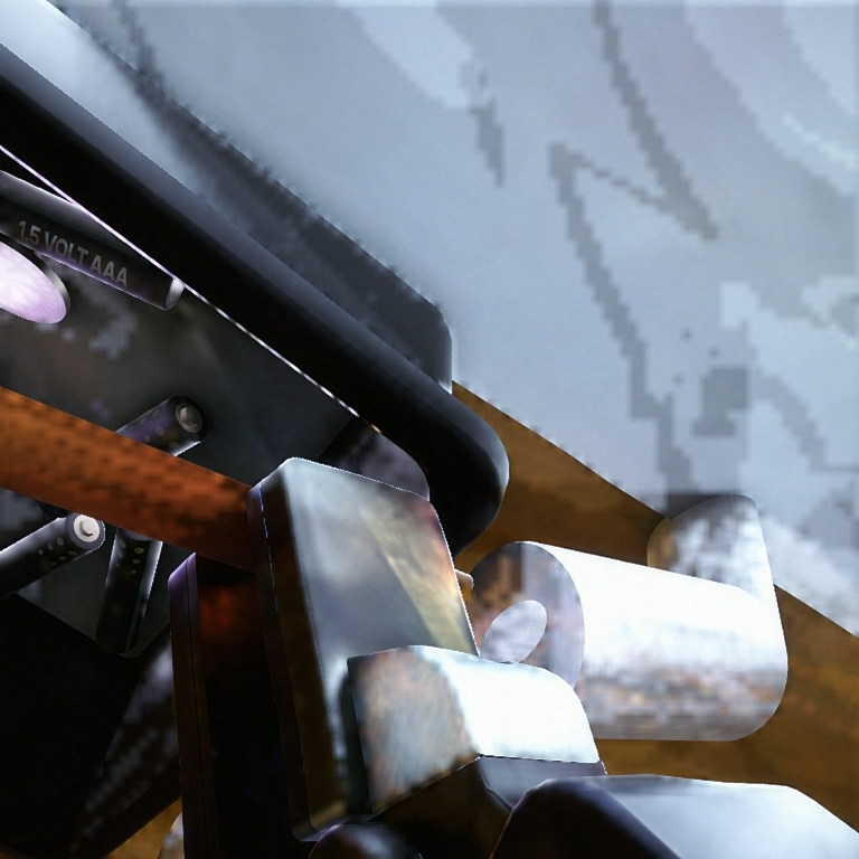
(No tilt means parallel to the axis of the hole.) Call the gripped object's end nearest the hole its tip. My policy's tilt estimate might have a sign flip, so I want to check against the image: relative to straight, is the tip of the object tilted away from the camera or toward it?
The tip is tilted toward the camera.
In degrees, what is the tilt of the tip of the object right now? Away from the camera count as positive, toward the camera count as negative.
-2°
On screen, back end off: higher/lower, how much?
Higher, 9°
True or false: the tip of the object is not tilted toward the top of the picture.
True
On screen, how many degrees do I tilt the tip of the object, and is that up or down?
9°, up
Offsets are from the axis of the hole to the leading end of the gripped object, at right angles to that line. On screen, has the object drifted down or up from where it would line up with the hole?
Up
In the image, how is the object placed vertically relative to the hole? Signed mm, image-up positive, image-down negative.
+3.2 mm
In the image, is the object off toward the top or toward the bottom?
Top
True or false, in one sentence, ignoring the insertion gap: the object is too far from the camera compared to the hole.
True, it is too far from the camera.
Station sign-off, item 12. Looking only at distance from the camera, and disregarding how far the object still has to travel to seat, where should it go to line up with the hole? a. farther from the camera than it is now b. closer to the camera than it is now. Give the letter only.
b
